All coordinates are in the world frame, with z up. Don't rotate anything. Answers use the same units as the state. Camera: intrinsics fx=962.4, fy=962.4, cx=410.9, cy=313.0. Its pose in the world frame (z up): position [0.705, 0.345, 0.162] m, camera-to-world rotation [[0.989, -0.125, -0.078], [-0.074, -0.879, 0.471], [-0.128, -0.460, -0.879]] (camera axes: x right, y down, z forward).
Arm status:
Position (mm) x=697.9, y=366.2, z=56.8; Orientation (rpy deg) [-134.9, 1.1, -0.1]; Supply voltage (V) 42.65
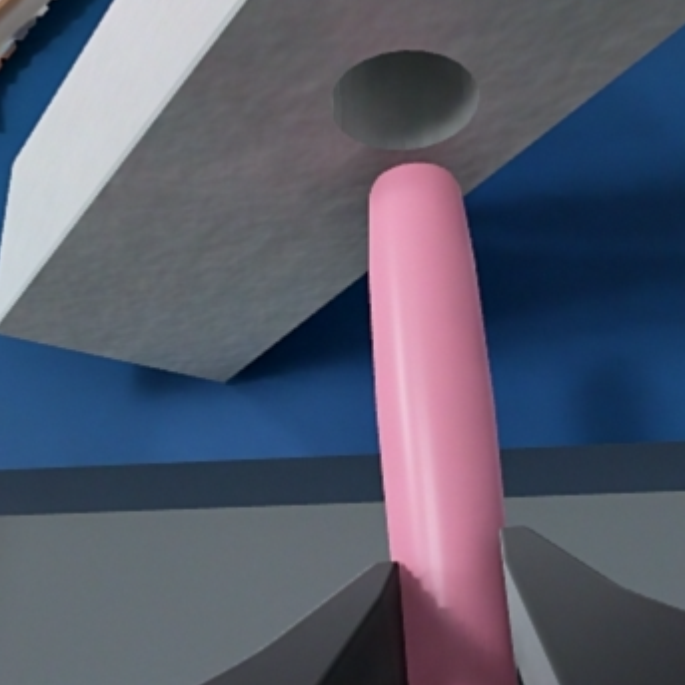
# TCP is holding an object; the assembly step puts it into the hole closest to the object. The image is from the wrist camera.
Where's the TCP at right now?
x=697.9, y=366.2, z=56.8
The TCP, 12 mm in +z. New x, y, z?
x=697.9, y=366.2, z=68.8
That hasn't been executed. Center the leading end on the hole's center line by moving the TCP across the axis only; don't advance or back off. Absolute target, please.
x=698.5, y=366.2, z=68.1
